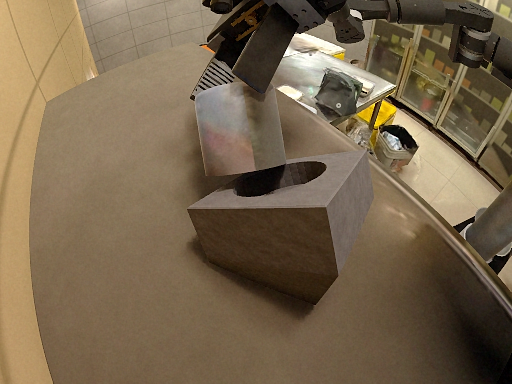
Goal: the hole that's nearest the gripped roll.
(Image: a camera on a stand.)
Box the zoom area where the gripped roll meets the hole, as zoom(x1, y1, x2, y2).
zoom(160, 0, 400, 240)
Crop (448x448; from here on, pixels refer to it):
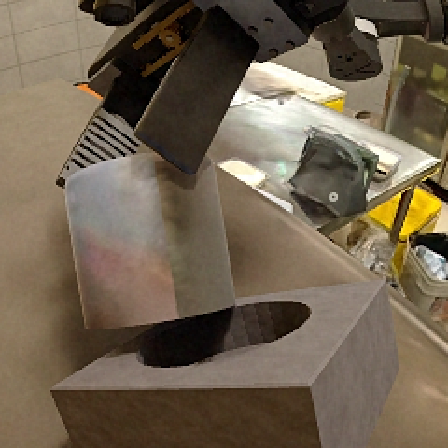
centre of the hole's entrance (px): (222, 330)
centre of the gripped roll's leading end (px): (160, 314)
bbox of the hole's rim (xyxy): [136, 300, 311, 367]
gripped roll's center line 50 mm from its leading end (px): (139, 181)
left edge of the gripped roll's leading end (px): (86, 326)
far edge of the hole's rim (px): (212, 312)
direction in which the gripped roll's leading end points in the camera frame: [0.15, 0.97, 0.18]
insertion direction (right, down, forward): [0.29, 0.92, 0.28]
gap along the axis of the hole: 5.2 mm
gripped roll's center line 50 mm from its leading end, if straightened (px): (119, 183)
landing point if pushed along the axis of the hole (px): (164, 327)
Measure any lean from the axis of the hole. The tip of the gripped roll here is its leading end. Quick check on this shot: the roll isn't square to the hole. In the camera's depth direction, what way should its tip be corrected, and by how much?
Away from the camera, 6°
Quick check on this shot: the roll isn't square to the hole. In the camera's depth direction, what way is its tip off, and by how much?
Toward the camera, 6°
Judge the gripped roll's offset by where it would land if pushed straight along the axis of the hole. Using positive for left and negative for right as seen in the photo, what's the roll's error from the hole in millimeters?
+18.6 mm
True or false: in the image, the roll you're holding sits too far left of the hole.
True
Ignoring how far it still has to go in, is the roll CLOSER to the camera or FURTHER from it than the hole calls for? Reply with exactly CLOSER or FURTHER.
FURTHER
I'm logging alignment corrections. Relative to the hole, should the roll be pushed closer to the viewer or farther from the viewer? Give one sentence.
It should be pushed closer to the viewer.
